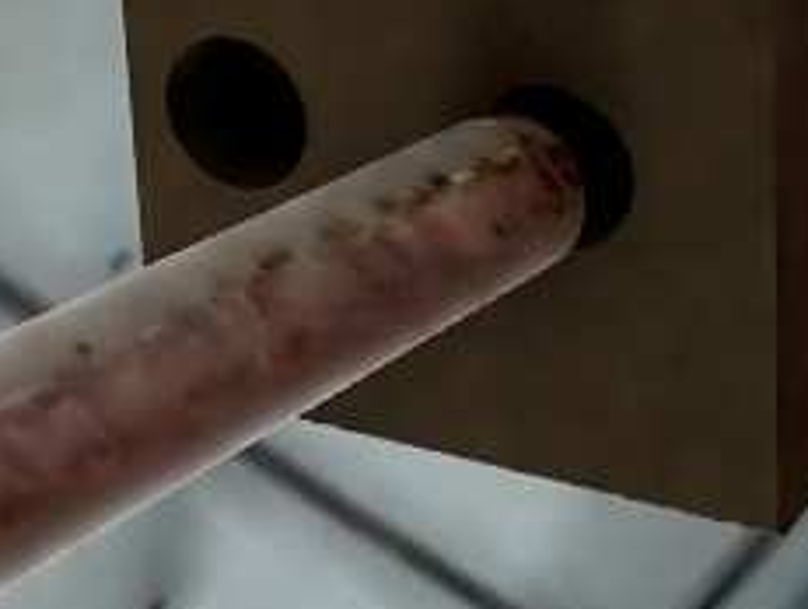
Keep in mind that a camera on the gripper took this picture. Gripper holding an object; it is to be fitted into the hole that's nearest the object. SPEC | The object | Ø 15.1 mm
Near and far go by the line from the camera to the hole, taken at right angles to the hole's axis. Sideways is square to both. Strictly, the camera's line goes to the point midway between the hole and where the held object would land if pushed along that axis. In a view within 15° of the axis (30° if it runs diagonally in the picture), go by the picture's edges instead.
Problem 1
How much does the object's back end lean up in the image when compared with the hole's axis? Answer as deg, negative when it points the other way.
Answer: +6
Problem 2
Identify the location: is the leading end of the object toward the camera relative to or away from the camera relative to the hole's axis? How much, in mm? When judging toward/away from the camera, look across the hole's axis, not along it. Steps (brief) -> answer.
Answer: Leading end at (509, 191), hole at (550, 168)
Gap along the axis ≈ 2.6 mm
Pushed straight in, it lands at (522, 181)
Its miss has a component of 29.7 px away from the camera
Scale that way ≈ 8.95 px/mm
Offset = 29.7 / 8.95 = 3.3 mm
Final answer: away, 3.3 mm
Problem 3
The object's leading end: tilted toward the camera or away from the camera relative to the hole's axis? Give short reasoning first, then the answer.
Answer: Leading end at (509, 191)
50 mm back along its center line: (244, 331)
If it were straight, that would be at (233, 429)
The difference has a component of 65.6 px toward the camera
At about 9.63 px/mm, that's 65.6 / 9.63 = 6.8 mm
Its back end leans asin(6.8 / 50) = 8° that way, so its leading end points away from the camera
Final answer: away
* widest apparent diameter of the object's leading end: 167 px
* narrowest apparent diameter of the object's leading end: 145 px
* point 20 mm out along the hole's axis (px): (453, 252)
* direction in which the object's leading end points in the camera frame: [0.56, -0.12, 0.82]
